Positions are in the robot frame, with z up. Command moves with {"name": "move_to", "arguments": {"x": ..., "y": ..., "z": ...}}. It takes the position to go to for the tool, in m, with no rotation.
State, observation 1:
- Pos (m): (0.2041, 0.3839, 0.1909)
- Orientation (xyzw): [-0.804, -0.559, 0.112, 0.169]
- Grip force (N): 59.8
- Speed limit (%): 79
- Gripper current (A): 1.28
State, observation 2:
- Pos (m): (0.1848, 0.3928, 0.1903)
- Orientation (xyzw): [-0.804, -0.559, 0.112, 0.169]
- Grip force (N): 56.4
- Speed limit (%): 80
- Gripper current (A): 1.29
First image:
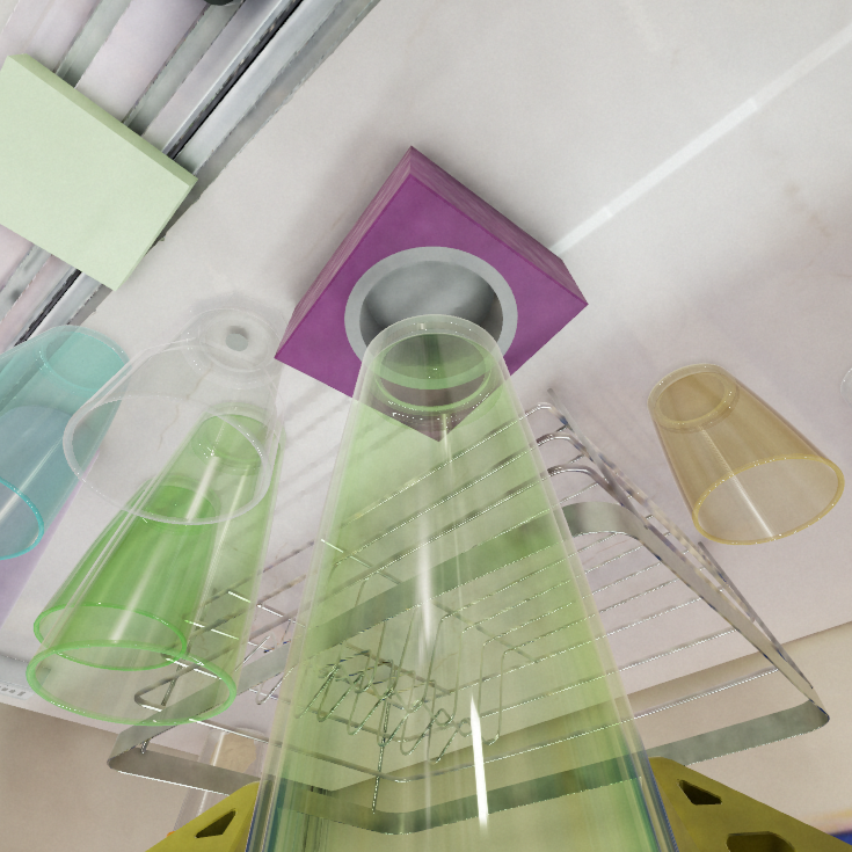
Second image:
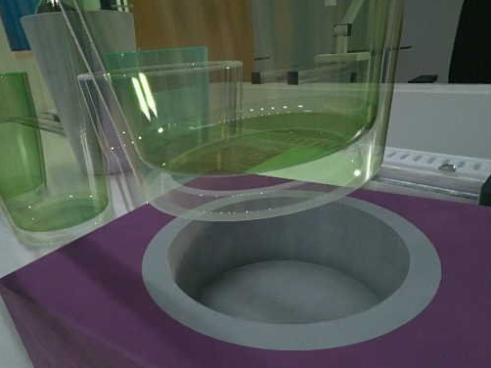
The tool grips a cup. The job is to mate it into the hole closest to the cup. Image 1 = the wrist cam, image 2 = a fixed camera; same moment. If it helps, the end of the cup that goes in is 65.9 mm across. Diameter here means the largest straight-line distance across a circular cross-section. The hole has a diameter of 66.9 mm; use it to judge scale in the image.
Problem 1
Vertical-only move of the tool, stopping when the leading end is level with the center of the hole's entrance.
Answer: {"name": "move_to", "arguments": {"x": 0.1848, "y": 0.3928, "z": 0.1672}}

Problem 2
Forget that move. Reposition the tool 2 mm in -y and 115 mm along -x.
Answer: {"name": "move_to", "arguments": {"x": 0.0698, "y": 0.3908, "z": 0.1903}}
